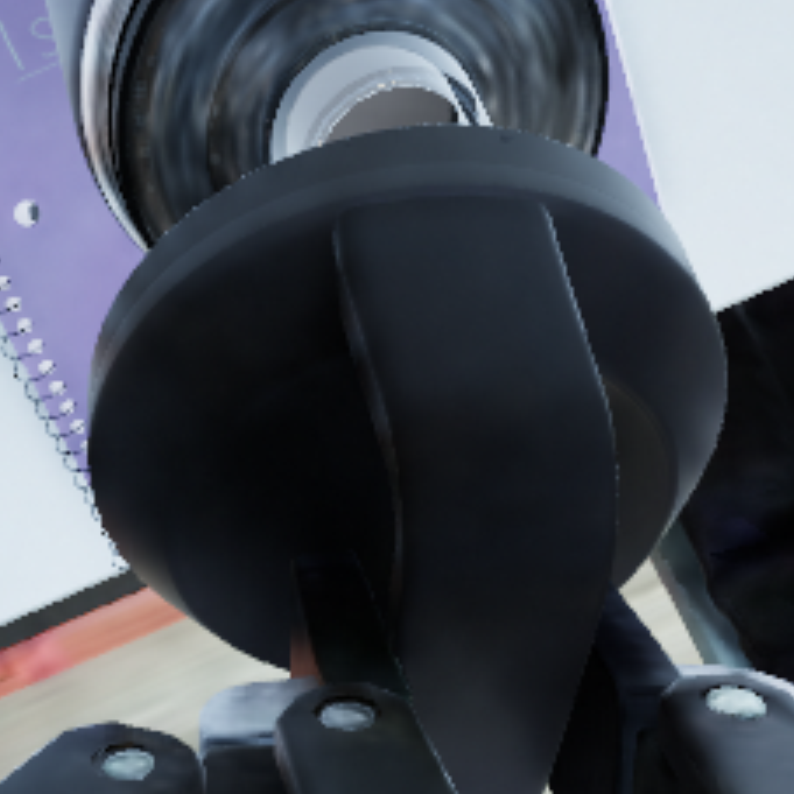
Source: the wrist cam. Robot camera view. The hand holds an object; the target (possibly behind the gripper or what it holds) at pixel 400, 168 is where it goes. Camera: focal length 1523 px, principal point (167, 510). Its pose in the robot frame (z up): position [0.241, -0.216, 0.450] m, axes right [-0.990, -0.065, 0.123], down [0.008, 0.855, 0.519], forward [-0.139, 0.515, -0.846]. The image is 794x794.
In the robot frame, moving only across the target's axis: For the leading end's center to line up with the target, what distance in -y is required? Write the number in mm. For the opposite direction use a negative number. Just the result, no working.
17.5

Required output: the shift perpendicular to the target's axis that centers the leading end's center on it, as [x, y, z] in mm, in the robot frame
[-7.2, -17.5, 0.0]

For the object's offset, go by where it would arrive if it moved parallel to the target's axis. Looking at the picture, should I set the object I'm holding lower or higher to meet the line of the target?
higher

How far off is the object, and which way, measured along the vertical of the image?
17.0 mm toward the bottom

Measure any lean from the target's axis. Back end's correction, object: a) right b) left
a

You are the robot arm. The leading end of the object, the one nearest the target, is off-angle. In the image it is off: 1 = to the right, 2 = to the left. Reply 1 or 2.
1

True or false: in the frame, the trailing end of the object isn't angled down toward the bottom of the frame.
False

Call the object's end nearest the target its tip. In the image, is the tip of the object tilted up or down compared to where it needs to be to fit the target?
up

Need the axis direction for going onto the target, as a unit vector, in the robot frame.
[0.00, 0.00, -1.00]

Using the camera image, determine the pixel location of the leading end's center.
(389, 386)

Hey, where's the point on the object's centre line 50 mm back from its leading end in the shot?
(465, 705)

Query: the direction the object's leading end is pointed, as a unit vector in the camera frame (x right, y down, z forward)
[-0.06, -0.72, 0.69]

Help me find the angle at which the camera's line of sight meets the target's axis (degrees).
24.4°

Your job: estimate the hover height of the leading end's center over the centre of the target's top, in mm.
32.8 mm

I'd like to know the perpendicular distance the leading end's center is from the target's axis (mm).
18.9 mm
